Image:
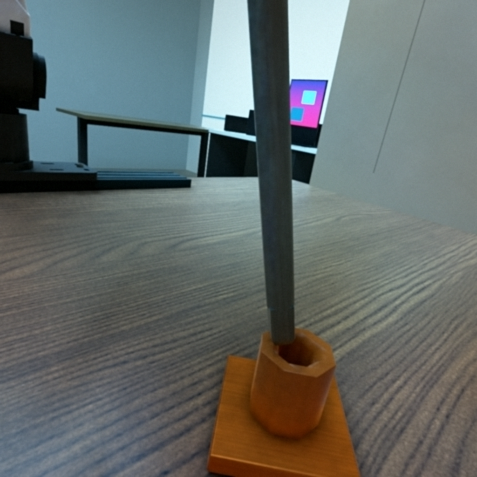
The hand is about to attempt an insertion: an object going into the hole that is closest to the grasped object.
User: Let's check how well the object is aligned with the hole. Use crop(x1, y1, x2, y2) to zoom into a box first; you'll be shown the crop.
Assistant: crop(220, 260, 370, 410)
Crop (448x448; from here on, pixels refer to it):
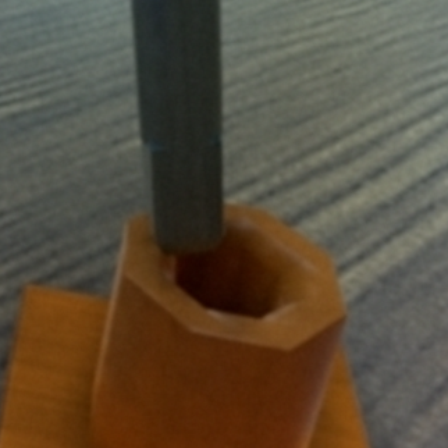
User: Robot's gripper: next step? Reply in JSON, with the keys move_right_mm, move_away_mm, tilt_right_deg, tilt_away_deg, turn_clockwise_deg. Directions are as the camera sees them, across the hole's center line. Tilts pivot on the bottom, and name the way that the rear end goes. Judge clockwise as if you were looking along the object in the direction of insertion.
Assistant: {"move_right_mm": 6.1, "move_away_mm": 2.5, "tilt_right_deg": 11, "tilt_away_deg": 8, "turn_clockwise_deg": 0}
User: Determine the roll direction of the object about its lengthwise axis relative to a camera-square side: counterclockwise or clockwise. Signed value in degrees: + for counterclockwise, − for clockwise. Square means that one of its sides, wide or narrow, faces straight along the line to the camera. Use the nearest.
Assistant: 10
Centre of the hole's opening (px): x=232, y=264
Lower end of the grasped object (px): x=184, y=237
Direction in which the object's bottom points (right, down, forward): [0.09, 0.91, 0.40]
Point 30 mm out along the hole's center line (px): x=287, y=41
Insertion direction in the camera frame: [-0.14, 0.93, 0.33]
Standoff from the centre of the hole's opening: 0.35 cm
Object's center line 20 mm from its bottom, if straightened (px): x=218, y=88
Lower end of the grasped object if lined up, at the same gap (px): x=238, y=240
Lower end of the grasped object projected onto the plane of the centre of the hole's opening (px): x=179, y=261
